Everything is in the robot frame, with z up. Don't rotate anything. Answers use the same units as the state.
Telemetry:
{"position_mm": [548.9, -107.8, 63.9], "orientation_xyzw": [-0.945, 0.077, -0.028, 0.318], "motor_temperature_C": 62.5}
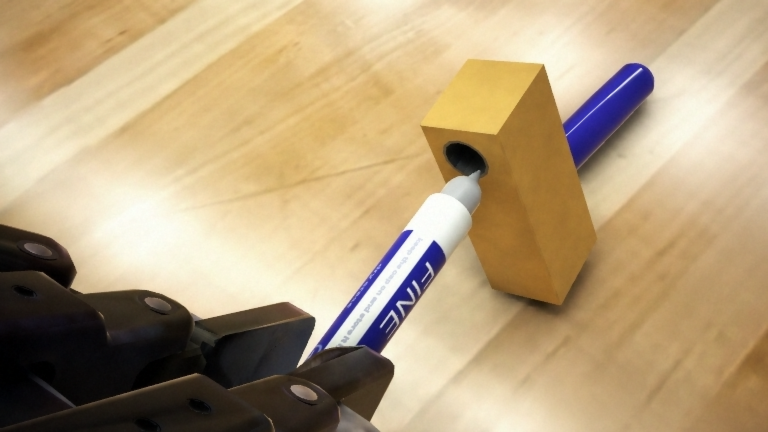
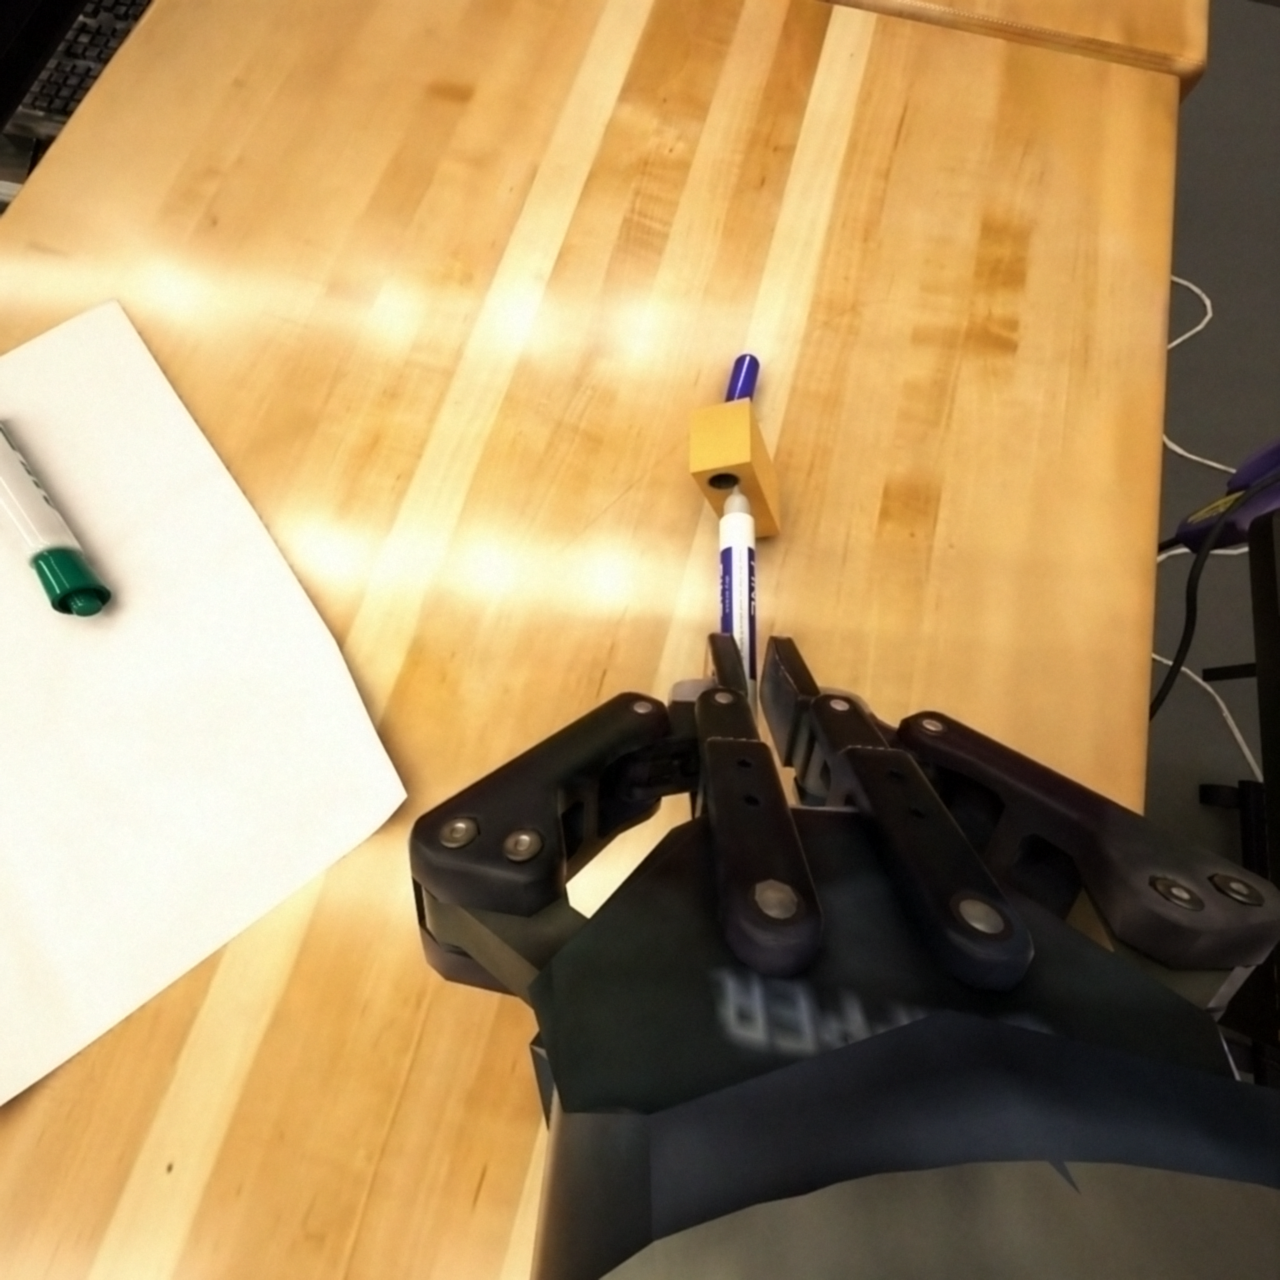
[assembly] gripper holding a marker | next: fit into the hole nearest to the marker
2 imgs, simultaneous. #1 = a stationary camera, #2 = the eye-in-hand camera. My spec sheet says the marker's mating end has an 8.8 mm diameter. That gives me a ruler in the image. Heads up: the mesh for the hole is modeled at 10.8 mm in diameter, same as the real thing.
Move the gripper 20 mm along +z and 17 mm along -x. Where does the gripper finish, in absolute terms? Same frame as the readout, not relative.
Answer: [531.9, -107.8, 83.9]

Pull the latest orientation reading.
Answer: [-0.945, 0.077, -0.028, 0.318]
